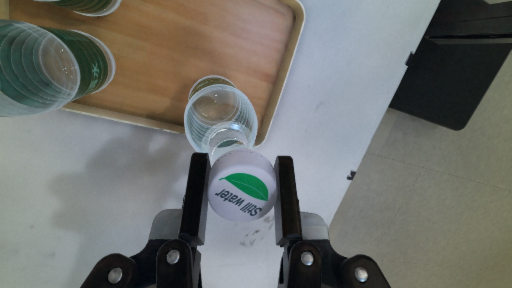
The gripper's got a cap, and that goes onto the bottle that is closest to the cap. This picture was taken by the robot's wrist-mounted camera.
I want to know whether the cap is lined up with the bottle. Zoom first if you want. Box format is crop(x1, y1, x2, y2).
crop(170, 130, 290, 250)
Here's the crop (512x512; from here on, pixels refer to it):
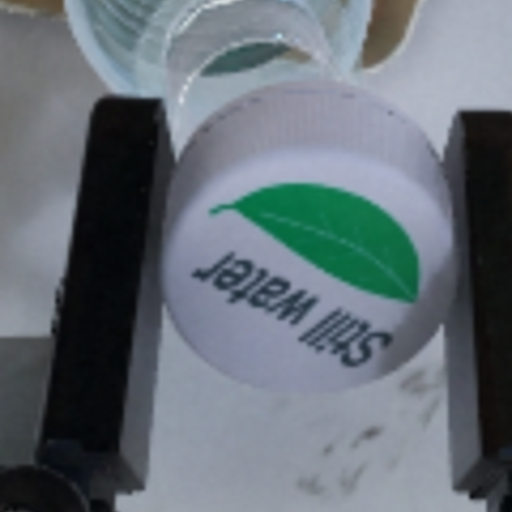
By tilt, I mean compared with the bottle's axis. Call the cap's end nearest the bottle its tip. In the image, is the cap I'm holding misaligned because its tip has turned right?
Yes
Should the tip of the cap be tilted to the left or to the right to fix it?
The tip should be tilted to the left.
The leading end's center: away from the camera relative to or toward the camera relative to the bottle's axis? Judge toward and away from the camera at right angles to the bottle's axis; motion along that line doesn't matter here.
away
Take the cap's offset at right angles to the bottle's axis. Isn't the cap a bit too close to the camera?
No
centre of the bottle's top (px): (262, 117)
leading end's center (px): (309, 203)
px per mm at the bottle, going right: 7.3
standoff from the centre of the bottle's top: 22.9 mm
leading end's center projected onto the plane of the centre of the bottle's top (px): (282, 122)
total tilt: 9°
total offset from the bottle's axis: 2.9 mm
